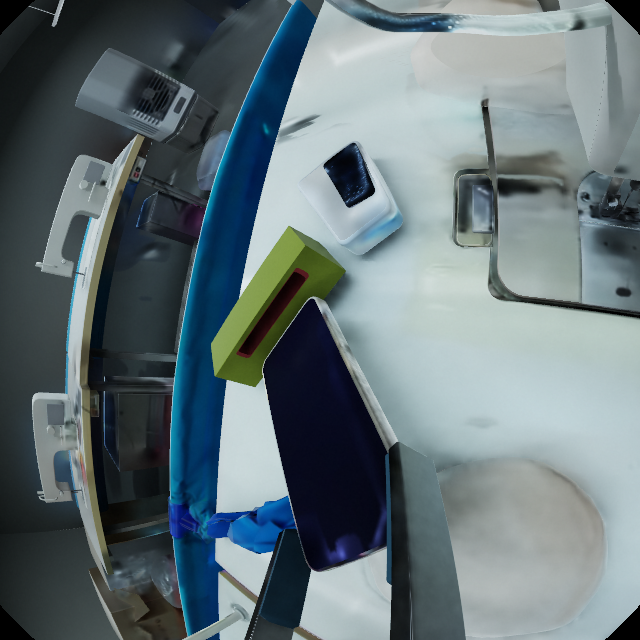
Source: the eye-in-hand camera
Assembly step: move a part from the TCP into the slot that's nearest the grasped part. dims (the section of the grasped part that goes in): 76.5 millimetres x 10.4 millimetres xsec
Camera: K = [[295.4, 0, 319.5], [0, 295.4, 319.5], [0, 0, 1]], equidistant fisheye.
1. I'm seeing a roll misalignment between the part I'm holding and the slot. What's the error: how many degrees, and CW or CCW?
4° CCW
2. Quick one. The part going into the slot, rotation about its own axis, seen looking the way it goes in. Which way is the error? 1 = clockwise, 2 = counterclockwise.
2
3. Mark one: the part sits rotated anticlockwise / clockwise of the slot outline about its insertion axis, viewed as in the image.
anticlockwise
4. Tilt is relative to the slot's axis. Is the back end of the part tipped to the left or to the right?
left
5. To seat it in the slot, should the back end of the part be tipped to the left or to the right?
right
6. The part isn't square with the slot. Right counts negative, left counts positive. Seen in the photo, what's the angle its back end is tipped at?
5°
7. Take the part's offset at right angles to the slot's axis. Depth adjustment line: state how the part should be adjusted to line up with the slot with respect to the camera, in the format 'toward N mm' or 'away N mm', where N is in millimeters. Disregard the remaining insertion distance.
toward 14.8 mm
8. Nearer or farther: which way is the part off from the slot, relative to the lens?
Farther
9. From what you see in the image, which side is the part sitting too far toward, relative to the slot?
The right
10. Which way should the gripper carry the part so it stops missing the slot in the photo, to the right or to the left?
It should carry it to the left.
